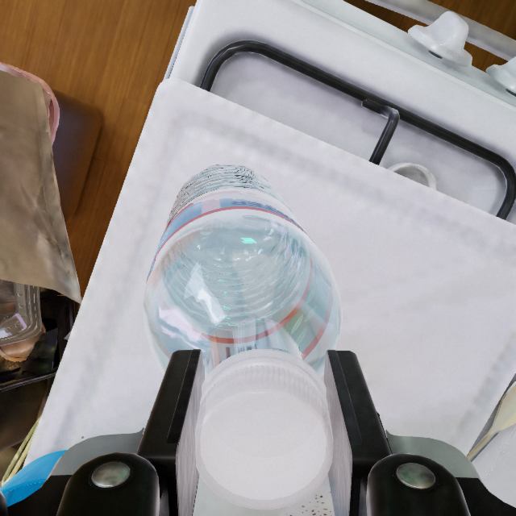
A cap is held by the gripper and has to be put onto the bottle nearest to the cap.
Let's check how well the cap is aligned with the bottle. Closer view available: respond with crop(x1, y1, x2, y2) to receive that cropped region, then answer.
crop(130, 266, 380, 516)
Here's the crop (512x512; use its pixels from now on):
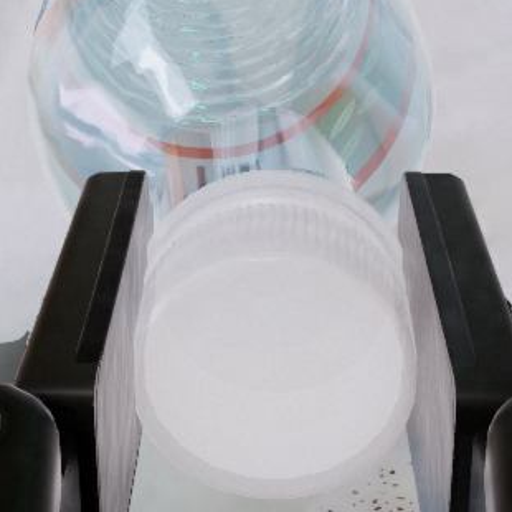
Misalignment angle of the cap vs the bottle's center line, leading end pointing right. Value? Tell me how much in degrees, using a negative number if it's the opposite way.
7
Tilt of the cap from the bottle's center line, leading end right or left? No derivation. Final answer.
Right
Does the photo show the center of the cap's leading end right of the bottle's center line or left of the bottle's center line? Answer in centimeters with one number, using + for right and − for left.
0.0
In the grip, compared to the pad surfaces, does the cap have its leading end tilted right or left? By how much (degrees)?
0 degrees
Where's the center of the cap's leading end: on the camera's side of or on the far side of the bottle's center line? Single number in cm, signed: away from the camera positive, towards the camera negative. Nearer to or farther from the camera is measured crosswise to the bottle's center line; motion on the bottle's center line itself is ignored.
-0.1
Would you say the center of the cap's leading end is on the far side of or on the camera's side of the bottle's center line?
Camera's side
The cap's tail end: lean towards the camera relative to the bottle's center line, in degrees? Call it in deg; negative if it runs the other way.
2
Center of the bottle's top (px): [263, 263]
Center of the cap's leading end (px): [274, 293]
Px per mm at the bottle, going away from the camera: 7.9
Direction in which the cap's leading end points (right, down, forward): [0.02, -0.27, 0.96]
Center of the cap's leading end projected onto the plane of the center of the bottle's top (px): [265, 251]
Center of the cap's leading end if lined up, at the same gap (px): [272, 306]
